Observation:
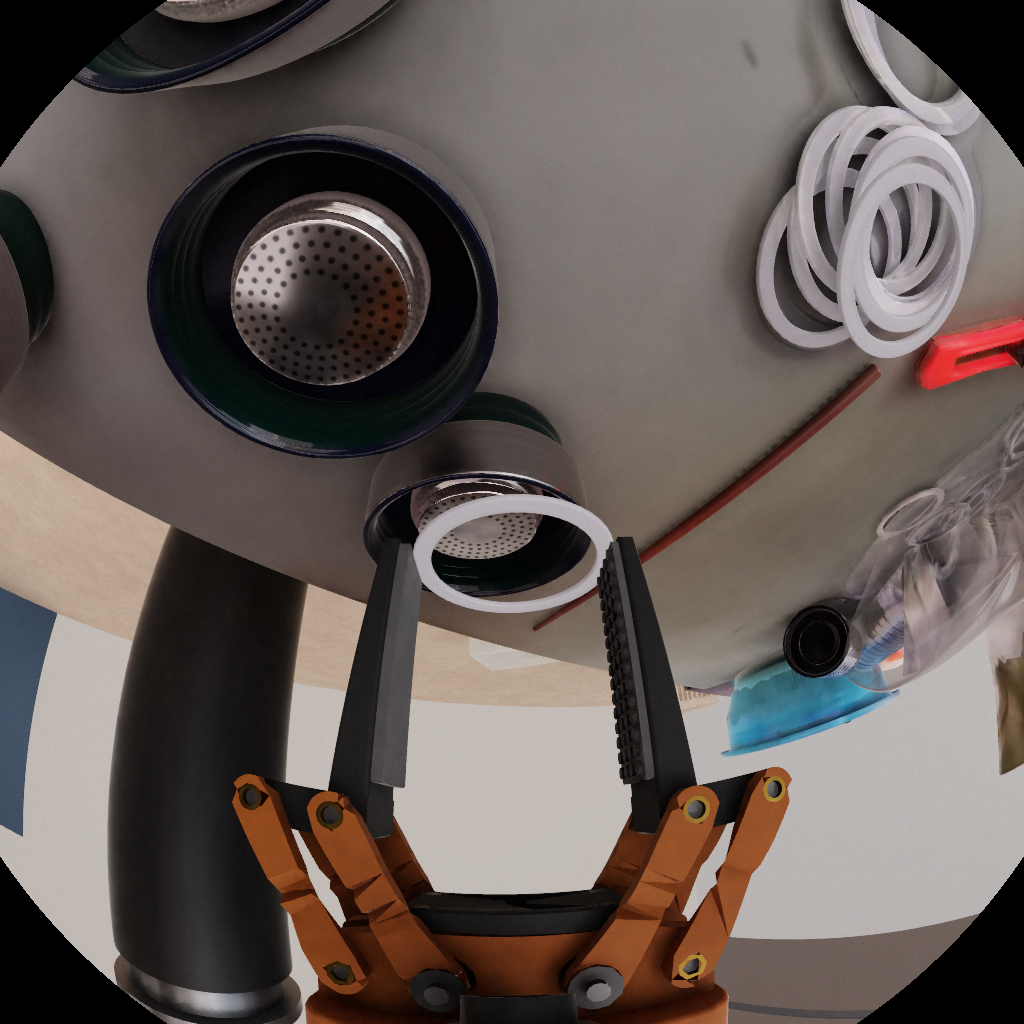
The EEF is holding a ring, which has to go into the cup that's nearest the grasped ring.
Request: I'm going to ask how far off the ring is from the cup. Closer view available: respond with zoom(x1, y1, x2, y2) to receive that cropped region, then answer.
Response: zoom(260, 360, 810, 910)
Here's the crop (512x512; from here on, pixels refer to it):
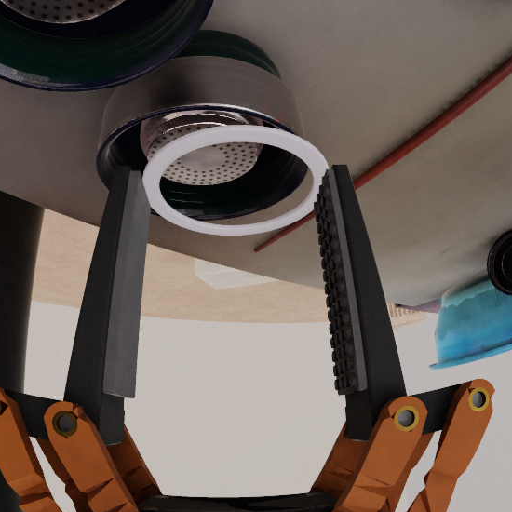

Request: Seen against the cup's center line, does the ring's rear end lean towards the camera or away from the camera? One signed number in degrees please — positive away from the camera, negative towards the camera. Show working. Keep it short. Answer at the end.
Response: Leading end at [236, 187]
10 mm back along its center line: [237, 215]
If it were straight, that would be at [238, 216]
The difference has a component of 1.2 px towards the camera
At about 1.4 px/mm, that's 1.2 / 1.4 = 0.9 mm
Its rear end leans asin(0.9 / 10) = 5° that way, so its leading end points away from the camera
Answer: -5

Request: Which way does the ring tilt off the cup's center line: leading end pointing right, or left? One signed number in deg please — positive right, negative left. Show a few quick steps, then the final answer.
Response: Leading end at [236, 187]
10 mm back along its center line: [237, 215]
If it were straight, that would be at [238, 216]
The difference has a component of 0.9 px left
At about 3.33 px/mm, that's 0.9 / 3.33 = 0.3 mm
Its rear end leans asin(0.3 / 10) = 2° that way, so its leading end points right
Answer: 2
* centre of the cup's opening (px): [202, 177]
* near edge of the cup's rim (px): [195, 110]
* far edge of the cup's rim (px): [207, 219]
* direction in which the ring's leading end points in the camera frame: [-0.03, -0.76, 0.65]
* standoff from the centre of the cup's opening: 4.2 mm
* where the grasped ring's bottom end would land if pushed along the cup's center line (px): [235, 176]
